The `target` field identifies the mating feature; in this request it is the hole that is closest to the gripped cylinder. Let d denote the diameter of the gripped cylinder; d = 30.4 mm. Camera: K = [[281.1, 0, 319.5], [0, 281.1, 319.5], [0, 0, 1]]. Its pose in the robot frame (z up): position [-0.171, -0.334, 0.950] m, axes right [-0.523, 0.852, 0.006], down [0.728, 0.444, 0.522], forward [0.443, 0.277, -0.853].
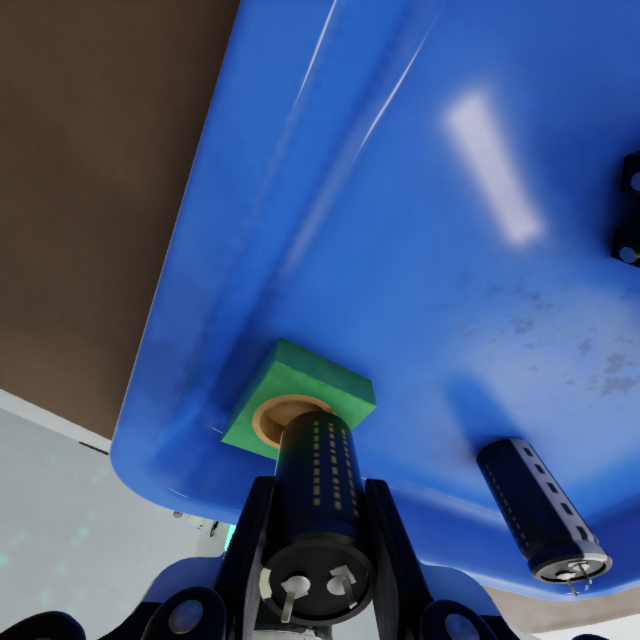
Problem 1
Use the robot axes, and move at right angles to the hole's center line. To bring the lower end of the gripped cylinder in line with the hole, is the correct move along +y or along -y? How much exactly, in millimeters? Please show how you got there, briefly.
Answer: Move right ≈ -9.4 mm, along [-0.48, 0.88, 0.00]
Move farther from the camera ≈ -1.5 mm, along [0.88, 0.48, 0.00]
y: -9.4 × 0.88 + -1.5 × 0.48 = -9.0 mm
Final answer: -y, 9.0 mm
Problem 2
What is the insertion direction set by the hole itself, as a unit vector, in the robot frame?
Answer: [0.00, 0.00, -1.00]
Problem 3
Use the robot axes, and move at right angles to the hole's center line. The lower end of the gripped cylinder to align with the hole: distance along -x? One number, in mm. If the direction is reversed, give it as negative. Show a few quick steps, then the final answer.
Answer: Move right ≈ -9.4 mm, along [-0.48, 0.88, 0.00]
Move farther from the camera ≈ -1.5 mm, along [0.88, 0.48, 0.00]
x: -9.4 × -0.48 + -1.5 × 0.88 = 3.2 mm
Final answer: -3.2
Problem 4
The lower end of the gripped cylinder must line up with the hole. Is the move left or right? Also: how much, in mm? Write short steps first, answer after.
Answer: Leading end at (317, 441), hole at (295, 425)
Gap along the axis ≈ 6.7 mm
Pushed straight in, it lands at (317, 428)
Its miss has a component of 21.4 px right
Scale that way ≈ 2.28 px/mm
Offset = 21.4 / 2.28 = 9.4 mm
Final answer: left, 9.4 mm
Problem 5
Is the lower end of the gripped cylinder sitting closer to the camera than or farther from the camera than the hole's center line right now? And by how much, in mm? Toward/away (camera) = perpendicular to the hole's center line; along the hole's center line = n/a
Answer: farther, 1.5 mm
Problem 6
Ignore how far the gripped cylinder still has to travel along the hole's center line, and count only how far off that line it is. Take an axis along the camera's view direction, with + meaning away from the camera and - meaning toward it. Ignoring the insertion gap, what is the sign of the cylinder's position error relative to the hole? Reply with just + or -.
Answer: +
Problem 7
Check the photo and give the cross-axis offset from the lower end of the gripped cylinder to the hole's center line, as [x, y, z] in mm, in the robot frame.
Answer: [3.2, -9.0, 0.0]
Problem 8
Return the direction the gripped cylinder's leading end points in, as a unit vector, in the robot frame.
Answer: [0.26, 0.15, -0.95]
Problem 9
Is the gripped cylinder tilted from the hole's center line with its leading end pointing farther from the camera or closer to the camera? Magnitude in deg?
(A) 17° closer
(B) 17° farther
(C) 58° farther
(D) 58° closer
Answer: B
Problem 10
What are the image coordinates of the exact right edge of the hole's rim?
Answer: (331, 426)
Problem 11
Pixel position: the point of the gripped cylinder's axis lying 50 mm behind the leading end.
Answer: (318, 575)
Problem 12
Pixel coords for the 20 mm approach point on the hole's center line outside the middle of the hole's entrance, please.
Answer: (292, 470)
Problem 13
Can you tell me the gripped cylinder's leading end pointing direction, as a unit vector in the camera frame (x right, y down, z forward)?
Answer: [-0.02, -0.24, 0.97]
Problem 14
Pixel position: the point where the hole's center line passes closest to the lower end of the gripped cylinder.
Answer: (294, 438)
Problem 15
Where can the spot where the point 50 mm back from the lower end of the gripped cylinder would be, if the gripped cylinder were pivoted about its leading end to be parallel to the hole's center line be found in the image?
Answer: (316, 607)
